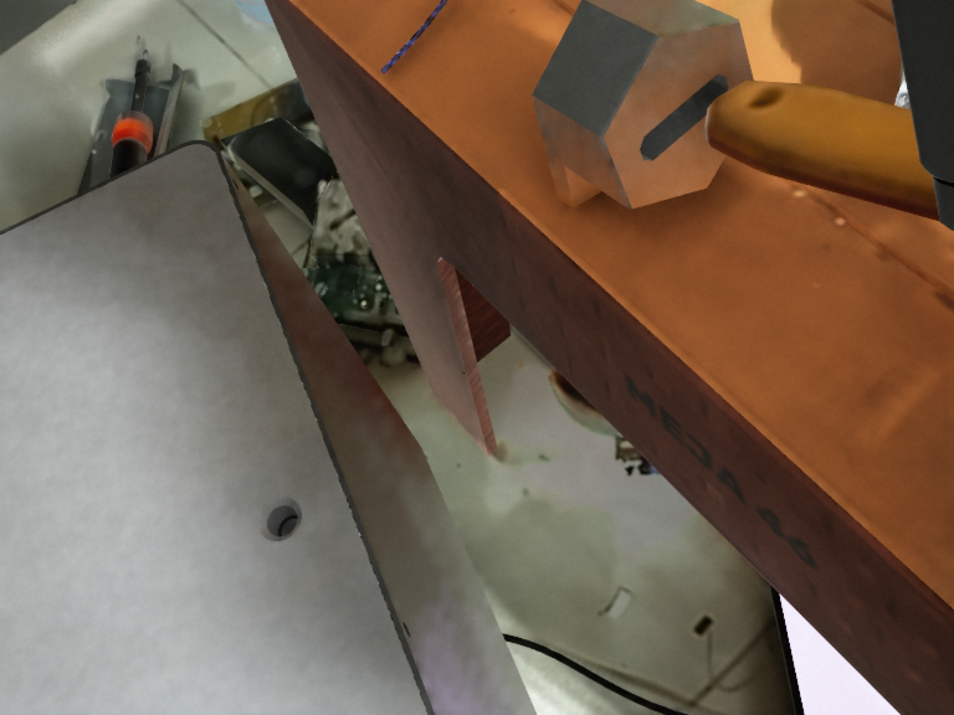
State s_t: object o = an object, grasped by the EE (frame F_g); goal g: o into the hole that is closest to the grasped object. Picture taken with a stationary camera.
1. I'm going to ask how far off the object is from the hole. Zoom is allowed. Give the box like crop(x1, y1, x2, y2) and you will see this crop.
crop(584, 0, 954, 370)
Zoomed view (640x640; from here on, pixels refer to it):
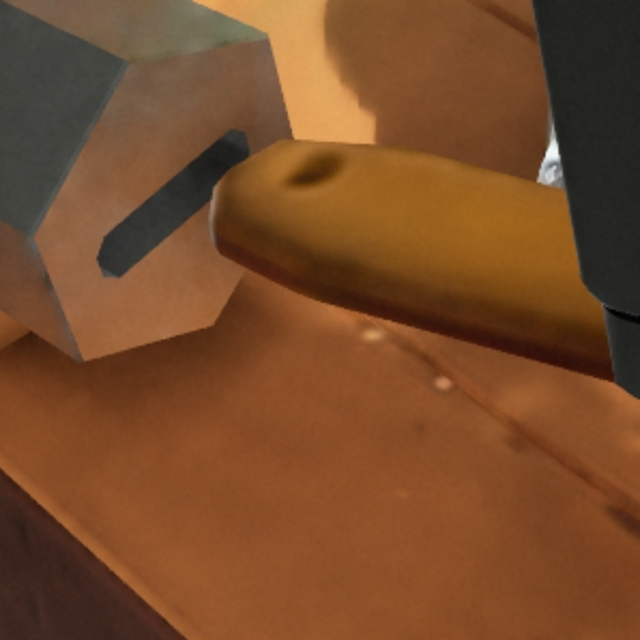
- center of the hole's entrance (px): (174, 204)
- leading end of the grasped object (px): (231, 179)
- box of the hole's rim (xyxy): [98, 129, 249, 278]
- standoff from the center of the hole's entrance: 7 mm
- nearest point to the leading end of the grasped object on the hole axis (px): (207, 222)
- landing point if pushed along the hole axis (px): (197, 161)
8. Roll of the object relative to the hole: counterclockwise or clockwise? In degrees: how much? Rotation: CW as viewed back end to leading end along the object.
clockwise, 10 degrees
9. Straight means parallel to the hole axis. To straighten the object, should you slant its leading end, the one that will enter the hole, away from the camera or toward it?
away
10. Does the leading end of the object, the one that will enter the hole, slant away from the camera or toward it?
toward
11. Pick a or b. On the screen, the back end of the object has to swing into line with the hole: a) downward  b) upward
a
